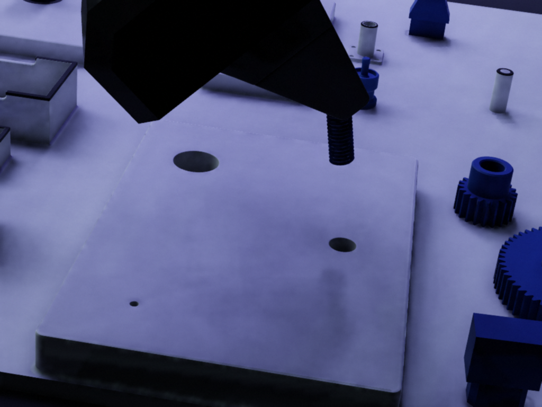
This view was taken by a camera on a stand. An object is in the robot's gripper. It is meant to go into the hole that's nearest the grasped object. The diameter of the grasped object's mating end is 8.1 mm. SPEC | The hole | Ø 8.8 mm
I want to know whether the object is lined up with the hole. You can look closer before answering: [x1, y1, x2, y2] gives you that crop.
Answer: [180, 80, 410, 310]
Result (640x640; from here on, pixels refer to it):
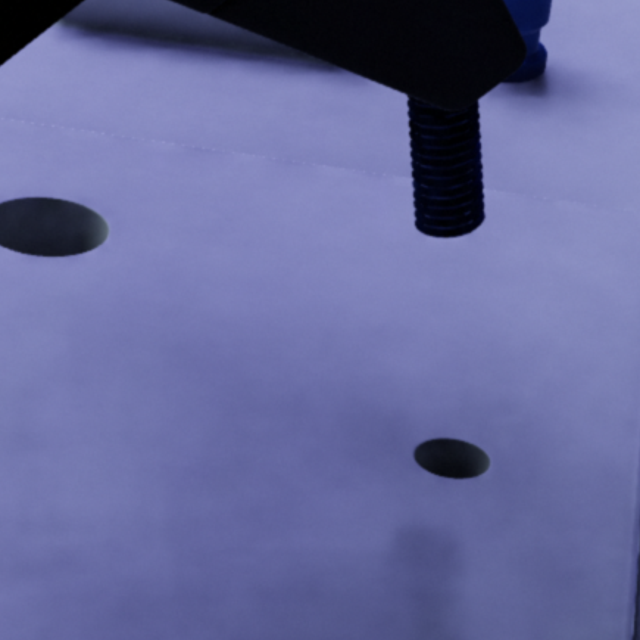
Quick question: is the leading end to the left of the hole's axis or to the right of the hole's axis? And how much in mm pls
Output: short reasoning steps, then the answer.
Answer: Leading end at (450, 221), hole at (452, 457)
Gap along the axis ≈ 31.0 mm
Pushed straight in, it lands at (418, 451)
Its miss has a component of 34.1 px to the left
Scale that way ≈ 8.35 px/mm
Offset = 34.1 / 8.35 = 4.1 mm
Final answer: Left, 4.1 mm
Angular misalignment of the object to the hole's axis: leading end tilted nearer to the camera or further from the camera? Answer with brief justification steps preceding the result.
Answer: Leading end at (450, 221)
10 mm back along its center line: (445, 145)
If it were straight, that would be at (460, 143)
The difference has a component of 2.0 px nearer to the camera
At about 3.75 px/mm, that's 2.0 / 3.75 = 0.5 mm
Its top leans asin(0.5 / 10) = 3° that way, so its leading end points further from the camera
Final answer: Further
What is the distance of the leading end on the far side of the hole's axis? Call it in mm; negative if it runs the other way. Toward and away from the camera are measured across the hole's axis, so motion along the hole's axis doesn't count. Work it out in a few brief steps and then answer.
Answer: Leading end at (450, 221), hole at (452, 457)
Gap along the axis ≈ 31.0 mm
Pushed straight in, it lands at (418, 451)
Its miss has a component of 1.3 px further from the camera
Scale that way ≈ 4.24 px/mm
Offset = 1.3 / 4.24 = 0.3 mm
Final answer: 0.3
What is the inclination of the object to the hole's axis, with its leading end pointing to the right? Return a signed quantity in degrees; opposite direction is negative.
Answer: 10
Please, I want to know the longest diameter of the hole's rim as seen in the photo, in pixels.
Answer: 75 px
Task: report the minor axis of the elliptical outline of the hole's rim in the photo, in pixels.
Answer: 38 px
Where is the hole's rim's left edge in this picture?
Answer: (414, 452)
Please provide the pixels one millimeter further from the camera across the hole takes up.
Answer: 4.2
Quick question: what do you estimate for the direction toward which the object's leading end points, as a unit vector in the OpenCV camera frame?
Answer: [0.08, 0.85, 0.51]
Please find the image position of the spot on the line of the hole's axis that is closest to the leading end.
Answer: (485, 227)
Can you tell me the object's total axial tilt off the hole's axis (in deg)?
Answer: 10°
